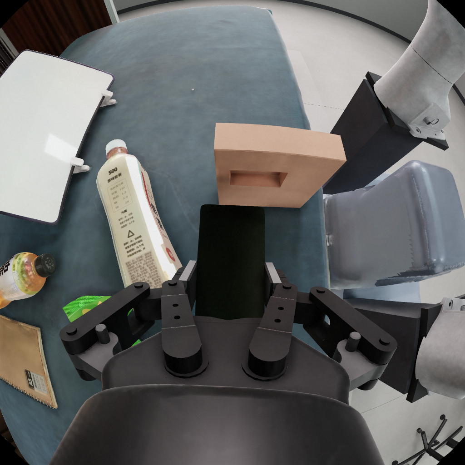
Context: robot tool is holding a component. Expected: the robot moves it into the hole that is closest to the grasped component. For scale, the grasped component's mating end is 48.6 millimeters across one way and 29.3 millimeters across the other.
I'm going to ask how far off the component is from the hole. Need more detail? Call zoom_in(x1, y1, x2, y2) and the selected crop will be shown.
zoom_in(80, 120, 360, 400)
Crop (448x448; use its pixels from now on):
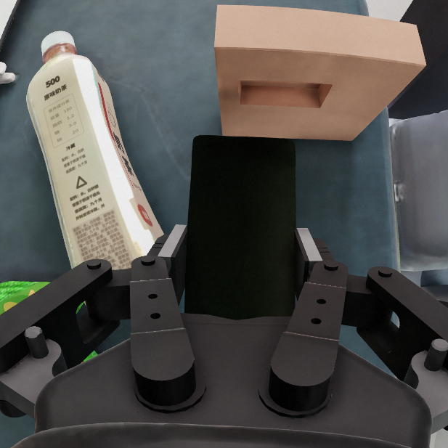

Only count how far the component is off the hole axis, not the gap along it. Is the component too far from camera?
No

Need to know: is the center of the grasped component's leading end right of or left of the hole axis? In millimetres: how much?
21.0 mm left

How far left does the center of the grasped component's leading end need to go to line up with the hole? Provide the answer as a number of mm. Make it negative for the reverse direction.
-21.0

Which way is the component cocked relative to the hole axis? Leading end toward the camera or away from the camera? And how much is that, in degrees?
2 deg away

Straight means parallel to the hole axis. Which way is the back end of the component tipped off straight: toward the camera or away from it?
The back end is tipped toward the camera.

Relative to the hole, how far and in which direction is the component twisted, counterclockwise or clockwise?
It's twisted 3° clockwise.

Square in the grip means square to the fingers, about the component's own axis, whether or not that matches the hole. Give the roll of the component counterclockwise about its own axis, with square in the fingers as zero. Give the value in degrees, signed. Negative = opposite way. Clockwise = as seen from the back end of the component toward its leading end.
-5
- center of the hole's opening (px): (282, 94)
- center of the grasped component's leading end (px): (242, 146)
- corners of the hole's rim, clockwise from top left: (237, 79), (333, 84), (319, 108), (237, 104)
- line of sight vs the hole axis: 64 deg
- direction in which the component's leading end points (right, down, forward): [0.03, -0.97, 0.25]
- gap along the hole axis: 32.8 mm
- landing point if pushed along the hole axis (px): (243, 88)
